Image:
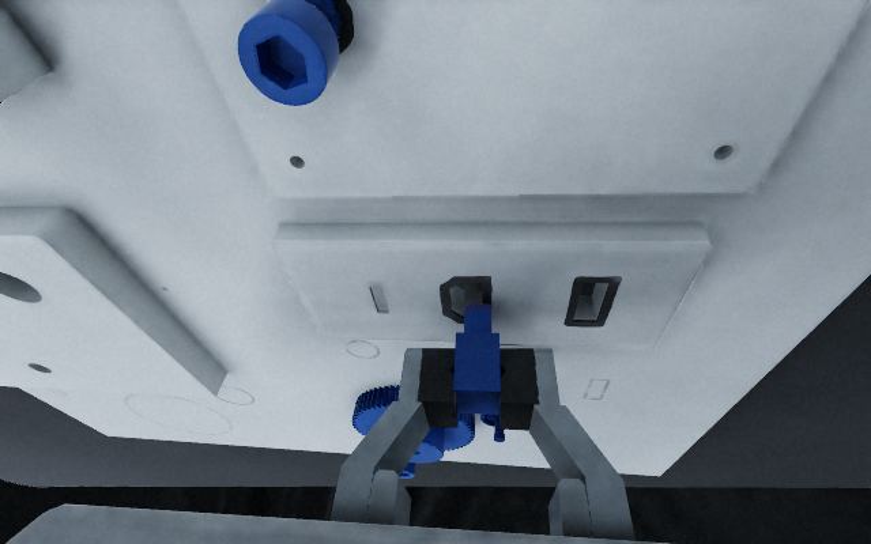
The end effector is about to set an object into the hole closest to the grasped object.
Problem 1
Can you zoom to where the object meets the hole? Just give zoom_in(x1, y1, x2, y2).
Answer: zoom_in(400, 240, 600, 440)
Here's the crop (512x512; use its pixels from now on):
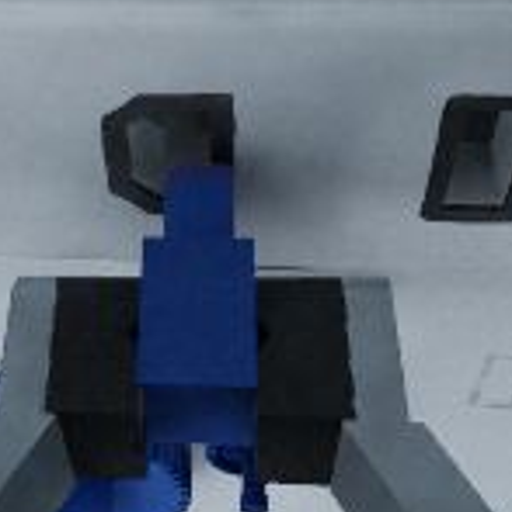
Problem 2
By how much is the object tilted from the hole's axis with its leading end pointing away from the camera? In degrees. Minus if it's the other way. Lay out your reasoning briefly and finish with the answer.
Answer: If it were straight, the object would be seen about 55° from end-on
It's seen about 62° from end-on
Its rear end leans 62 - 55 = 7° away from the camera, so its leading end points toward the camera
=> -7
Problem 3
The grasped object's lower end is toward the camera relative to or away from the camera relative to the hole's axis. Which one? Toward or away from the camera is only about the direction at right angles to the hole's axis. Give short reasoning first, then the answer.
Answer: Leading end at (200, 198), hole at (169, 158)
Gap along the axis ≈ 2.6 mm
Pushed straight in, it lands at (201, 180)
Its miss has a component of 21.1 px away from the camera
Scale that way ≈ 4.87 px/mm
Offset = 21.1 / 4.87 = 4.3 mm
=> away
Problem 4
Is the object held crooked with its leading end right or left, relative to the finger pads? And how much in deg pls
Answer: 0°
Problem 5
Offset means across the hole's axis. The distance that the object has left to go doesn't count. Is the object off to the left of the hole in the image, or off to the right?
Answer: It's off to the right.
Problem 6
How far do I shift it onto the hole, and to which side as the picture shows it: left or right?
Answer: 4.0 mm to the left
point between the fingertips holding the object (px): (200, 291)
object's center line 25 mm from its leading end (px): (198, 400)
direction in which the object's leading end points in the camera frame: [0.07, -0.83, 0.56]
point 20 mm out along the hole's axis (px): (160, 304)
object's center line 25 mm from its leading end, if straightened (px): (194, 389)
